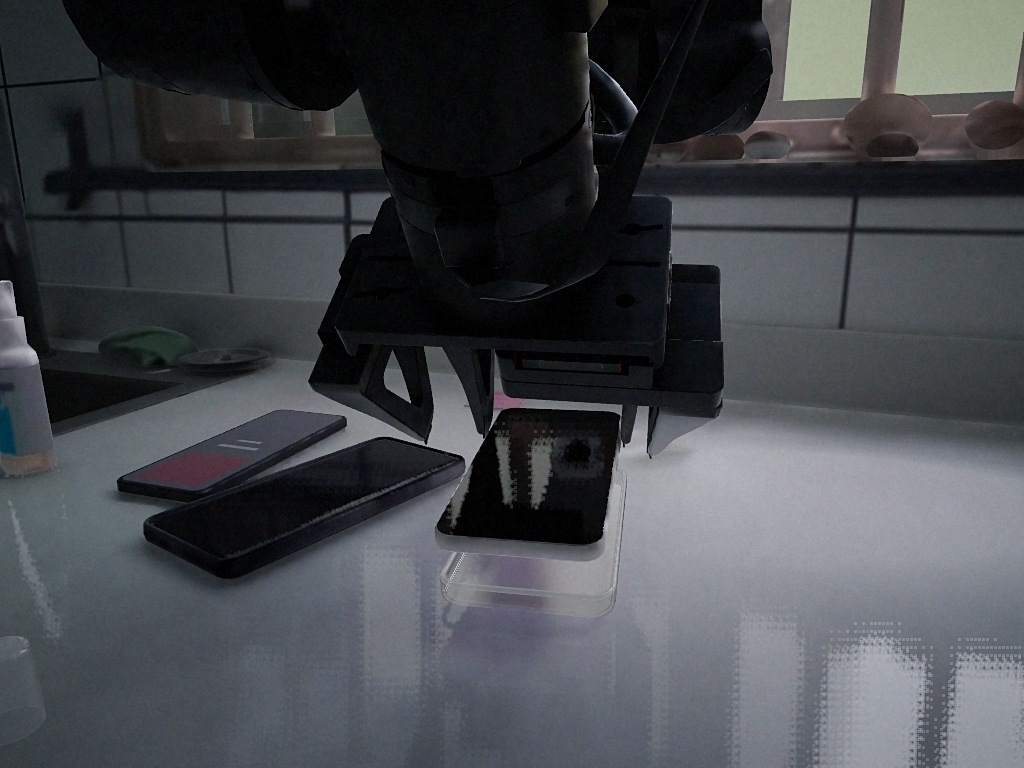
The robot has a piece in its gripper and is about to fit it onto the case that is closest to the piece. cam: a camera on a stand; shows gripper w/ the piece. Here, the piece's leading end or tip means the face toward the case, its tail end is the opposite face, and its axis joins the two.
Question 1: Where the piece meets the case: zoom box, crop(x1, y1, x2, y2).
crop(340, 340, 740, 740)
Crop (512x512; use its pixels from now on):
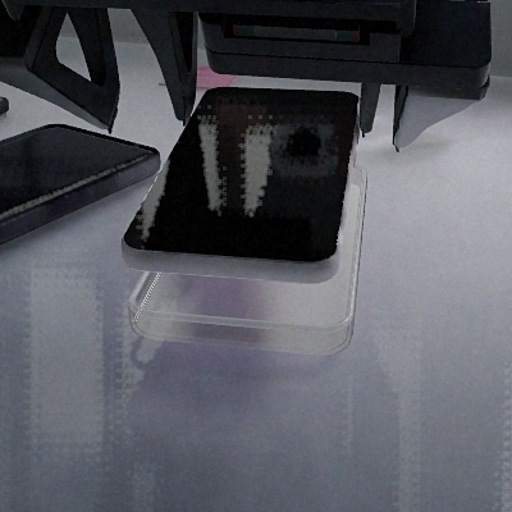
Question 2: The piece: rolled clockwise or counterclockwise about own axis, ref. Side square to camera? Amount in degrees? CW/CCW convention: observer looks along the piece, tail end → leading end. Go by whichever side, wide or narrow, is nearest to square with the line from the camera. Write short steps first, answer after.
Across its leading end, its midline runs from (171, 172) to (350, 183)
Square to the camera, that would run from (168, 179) to (350, 176)
So it's rolled about 9° clockwise
So: clockwise, 9 degrees
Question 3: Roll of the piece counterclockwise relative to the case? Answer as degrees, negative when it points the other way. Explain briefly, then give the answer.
Across its leading end, its midline runs from (171, 172) to (350, 183)
Matched to the case, that would run from (171, 173) to (350, 182)
So it's rolled about 1° clockwise
So: -1
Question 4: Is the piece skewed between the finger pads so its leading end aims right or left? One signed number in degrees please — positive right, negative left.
0
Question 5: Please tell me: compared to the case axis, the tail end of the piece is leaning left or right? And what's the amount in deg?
left, 1 degree
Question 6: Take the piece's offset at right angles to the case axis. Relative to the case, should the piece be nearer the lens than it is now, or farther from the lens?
Farther
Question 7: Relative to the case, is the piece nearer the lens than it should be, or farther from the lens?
Nearer
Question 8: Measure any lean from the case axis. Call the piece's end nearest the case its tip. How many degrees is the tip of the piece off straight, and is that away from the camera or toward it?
5°, away from the camera
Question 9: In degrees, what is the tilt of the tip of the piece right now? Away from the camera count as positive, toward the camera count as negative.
+5°
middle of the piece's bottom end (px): (259, 177)
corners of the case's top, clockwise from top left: (208, 151), (369, 161), (353, 332), (118, 310)
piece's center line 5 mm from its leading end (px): (259, 166)
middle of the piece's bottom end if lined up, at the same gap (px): (265, 174)
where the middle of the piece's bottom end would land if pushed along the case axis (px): (259, 226)
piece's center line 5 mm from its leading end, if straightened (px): (259, 165)
